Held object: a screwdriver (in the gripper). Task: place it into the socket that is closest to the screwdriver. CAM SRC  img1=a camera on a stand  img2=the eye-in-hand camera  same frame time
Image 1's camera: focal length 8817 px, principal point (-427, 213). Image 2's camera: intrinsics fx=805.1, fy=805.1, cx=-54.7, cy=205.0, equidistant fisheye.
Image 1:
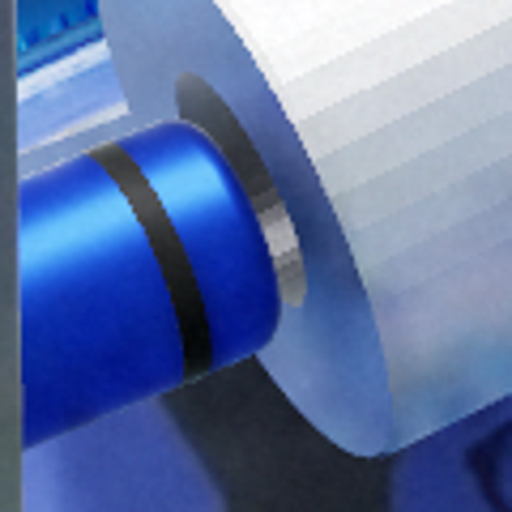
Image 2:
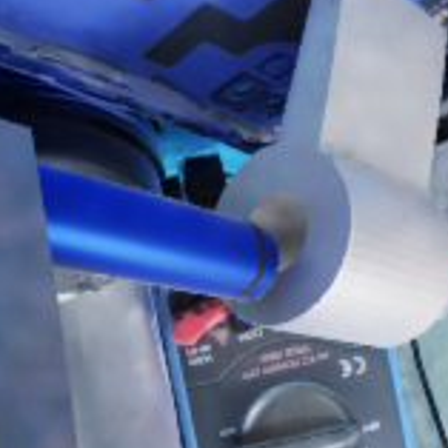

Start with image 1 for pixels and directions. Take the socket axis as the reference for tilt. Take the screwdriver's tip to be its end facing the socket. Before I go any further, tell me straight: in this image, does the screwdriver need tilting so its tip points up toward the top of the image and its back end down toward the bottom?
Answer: Yes
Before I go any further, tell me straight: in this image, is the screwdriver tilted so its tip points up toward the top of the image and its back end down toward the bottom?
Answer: No
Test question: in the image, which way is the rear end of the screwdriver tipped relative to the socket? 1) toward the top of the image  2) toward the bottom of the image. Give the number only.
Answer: 1
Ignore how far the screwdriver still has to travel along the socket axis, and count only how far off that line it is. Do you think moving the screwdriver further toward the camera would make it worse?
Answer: Yes
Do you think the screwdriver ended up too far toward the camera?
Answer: Yes
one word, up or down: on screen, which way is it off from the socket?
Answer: down
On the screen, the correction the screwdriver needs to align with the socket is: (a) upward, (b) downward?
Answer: (a) upward
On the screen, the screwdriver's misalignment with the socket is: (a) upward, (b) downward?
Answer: (b) downward
